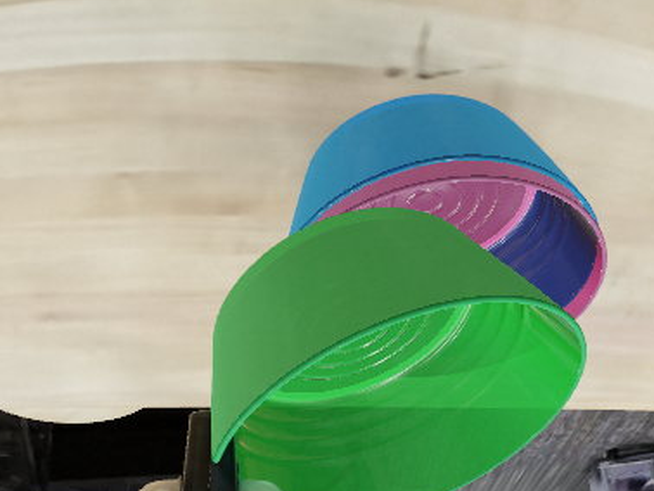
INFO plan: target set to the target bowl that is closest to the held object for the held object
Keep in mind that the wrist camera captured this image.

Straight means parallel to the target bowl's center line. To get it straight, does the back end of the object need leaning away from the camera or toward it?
Away from the camera
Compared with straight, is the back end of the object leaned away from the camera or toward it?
Toward the camera
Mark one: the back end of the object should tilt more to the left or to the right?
left
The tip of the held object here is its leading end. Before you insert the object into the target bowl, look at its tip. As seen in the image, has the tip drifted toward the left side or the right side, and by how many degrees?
The left side, 14.7 degrees
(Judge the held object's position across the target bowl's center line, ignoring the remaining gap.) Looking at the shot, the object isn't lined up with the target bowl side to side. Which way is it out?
Left
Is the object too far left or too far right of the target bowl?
left
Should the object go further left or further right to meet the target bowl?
right
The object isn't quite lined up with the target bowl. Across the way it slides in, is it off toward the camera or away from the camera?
toward
